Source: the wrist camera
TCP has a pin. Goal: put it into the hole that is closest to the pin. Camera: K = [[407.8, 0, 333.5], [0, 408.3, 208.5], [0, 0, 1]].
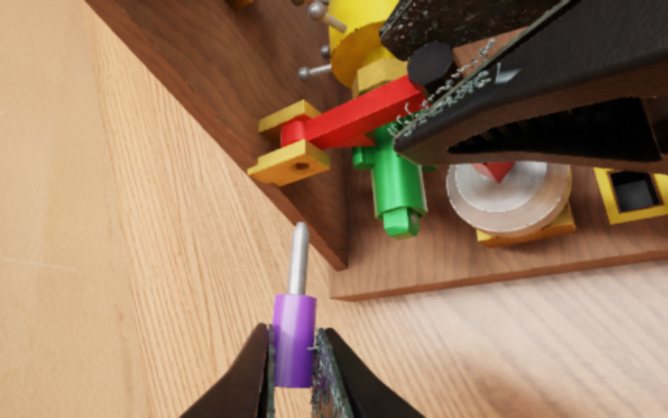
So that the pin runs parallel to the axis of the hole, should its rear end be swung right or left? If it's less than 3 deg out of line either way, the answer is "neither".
right
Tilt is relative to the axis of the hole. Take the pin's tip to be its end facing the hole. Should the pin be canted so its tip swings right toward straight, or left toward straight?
Left
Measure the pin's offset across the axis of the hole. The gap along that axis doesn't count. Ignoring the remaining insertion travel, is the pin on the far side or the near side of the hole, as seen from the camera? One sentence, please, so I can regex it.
It is on the near side.
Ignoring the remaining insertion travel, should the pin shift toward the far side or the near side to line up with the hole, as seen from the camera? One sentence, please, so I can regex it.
It should shift toward the far side.
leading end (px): (301, 223)
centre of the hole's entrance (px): (300, 167)
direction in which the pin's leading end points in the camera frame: [0.05, -0.93, 0.36]
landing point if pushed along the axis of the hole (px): (300, 160)
